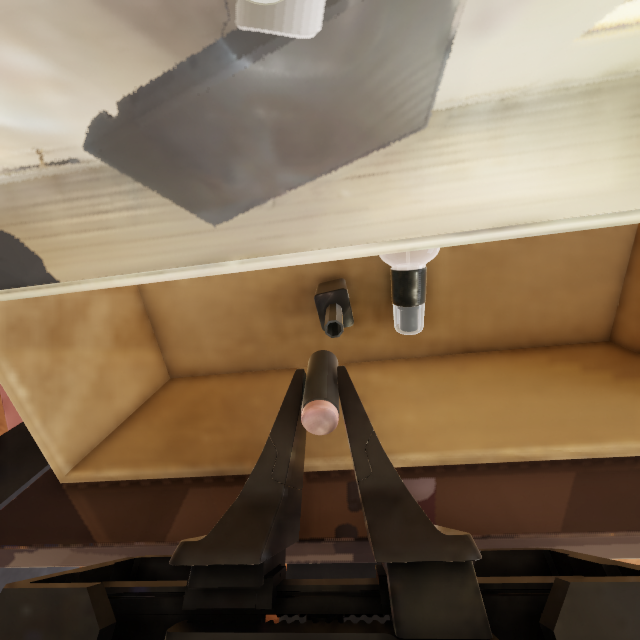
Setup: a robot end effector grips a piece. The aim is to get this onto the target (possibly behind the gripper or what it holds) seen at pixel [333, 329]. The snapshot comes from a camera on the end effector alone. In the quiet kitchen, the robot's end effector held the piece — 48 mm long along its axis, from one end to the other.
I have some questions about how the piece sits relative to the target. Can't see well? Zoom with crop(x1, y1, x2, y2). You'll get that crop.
crop(260, 290, 410, 440)
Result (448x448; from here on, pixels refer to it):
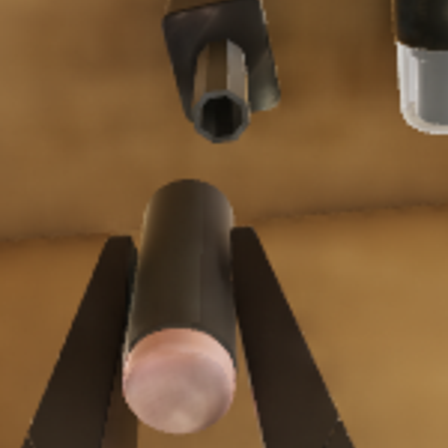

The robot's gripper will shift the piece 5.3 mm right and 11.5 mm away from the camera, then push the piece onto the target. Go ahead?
No. That move goes the wrong way. Shift the piece 5.3 mm right and 11.5 mm towards the camera. Then push it straight on.
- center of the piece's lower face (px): [189, 219]
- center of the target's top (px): [220, 117]
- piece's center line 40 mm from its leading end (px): [180, 358]
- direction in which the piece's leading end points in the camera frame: [0.04, -0.35, 0.94]
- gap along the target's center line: 25.1 mm
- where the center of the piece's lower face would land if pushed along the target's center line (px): [193, 164]
